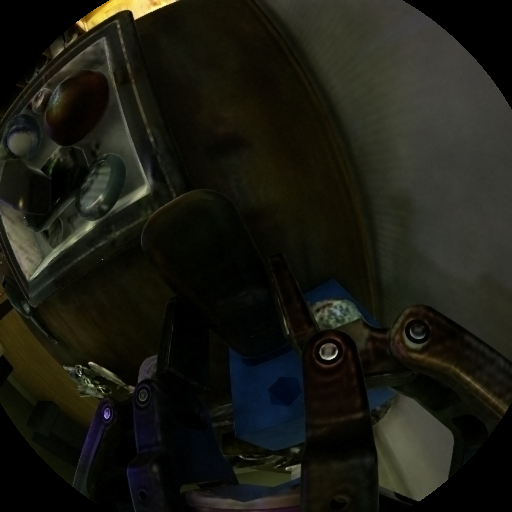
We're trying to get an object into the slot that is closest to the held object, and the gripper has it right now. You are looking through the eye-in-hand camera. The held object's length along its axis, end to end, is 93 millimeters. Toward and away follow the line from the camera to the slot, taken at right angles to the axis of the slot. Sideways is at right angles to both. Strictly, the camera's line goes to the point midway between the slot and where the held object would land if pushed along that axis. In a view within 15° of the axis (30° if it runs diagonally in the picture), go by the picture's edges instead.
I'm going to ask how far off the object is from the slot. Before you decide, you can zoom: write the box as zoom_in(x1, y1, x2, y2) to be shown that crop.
zoom_in(120, 150, 380, 410)
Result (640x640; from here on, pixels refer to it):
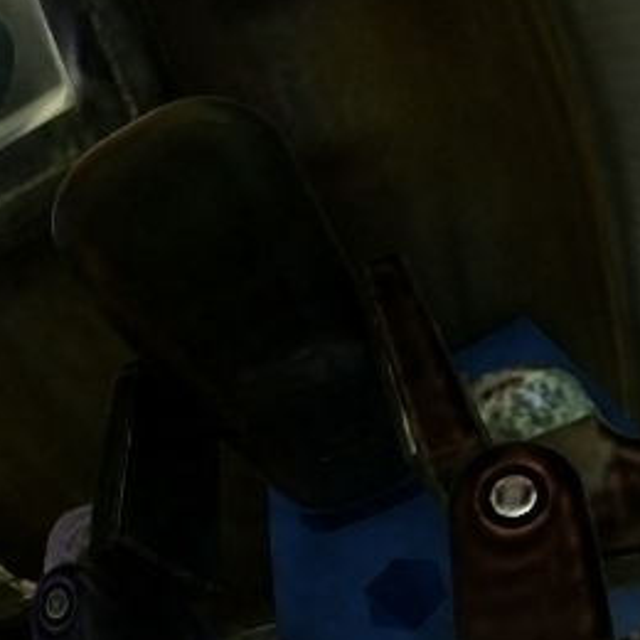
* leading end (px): (371, 483)
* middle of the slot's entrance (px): (373, 485)
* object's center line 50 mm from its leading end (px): (272, 355)
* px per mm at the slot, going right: 4.2
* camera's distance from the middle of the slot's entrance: 12.3 cm
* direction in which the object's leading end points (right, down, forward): [0.38, 0.73, 0.56]
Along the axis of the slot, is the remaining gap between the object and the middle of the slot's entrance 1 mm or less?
yes
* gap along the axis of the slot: 0.9 mm
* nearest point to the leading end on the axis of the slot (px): (371, 483)
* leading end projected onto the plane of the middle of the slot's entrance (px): (373, 485)
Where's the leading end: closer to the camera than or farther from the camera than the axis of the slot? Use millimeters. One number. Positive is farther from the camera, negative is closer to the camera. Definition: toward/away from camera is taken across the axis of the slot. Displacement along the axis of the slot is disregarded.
0.0
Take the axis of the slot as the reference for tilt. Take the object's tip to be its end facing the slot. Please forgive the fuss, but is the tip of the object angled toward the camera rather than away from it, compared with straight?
No
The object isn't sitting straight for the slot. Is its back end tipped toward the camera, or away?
Toward
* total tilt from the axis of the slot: 13°
